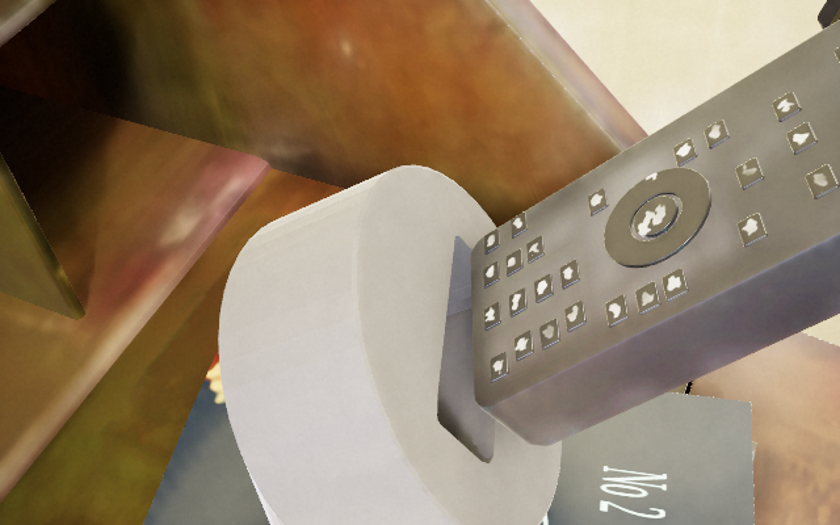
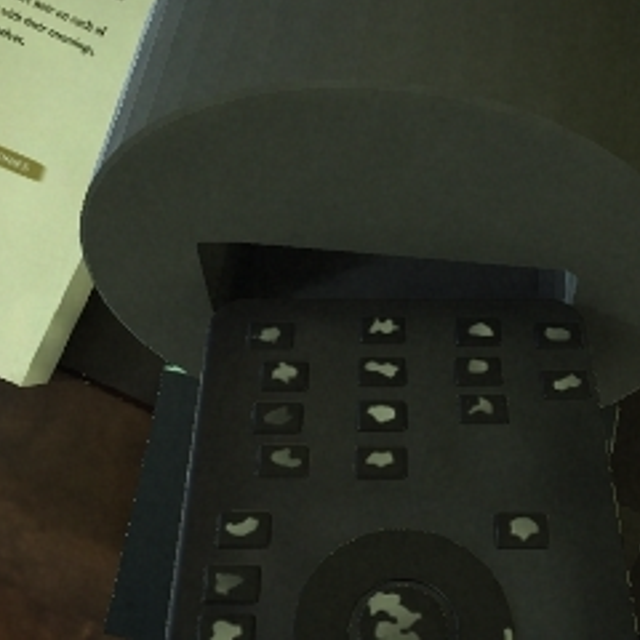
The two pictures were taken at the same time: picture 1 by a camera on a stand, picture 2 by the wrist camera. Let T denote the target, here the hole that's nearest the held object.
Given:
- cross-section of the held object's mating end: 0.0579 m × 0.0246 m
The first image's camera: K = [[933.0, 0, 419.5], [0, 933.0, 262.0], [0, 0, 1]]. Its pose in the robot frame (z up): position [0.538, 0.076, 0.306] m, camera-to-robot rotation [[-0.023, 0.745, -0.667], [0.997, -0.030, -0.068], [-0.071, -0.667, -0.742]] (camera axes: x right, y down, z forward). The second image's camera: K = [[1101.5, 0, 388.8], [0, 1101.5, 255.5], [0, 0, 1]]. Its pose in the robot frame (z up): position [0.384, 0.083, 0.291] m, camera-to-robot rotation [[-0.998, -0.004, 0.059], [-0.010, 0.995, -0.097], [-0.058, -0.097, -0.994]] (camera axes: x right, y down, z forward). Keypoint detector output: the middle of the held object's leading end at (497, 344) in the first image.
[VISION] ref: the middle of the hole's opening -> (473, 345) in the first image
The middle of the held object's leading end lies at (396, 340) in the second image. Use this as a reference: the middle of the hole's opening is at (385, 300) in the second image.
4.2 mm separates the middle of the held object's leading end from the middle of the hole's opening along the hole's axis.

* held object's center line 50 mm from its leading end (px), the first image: (667, 253)
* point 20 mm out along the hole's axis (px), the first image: (542, 324)
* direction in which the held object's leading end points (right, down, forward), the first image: [-0.75, 0.46, 0.47]
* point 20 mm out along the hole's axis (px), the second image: (370, 411)
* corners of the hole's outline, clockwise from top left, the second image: (194, 238), (579, 271), (559, 357), (216, 326)
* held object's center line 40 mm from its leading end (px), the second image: (399, 568)
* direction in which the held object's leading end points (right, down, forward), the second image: [-0.01, -0.73, 0.68]
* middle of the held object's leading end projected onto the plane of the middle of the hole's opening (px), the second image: (399, 318)
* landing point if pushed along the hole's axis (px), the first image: (483, 348)
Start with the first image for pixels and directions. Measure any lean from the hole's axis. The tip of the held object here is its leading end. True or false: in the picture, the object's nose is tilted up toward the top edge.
False
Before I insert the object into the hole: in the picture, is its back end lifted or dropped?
Lifted
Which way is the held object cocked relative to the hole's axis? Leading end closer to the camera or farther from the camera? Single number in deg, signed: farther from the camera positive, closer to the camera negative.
1
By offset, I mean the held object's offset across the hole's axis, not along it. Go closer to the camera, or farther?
Closer.
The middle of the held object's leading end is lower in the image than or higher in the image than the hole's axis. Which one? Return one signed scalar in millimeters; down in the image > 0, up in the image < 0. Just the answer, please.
1.6
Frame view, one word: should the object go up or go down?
up
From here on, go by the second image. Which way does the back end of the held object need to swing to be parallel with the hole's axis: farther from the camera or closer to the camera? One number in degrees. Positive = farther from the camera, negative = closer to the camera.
8
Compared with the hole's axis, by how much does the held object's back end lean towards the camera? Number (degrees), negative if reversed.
8
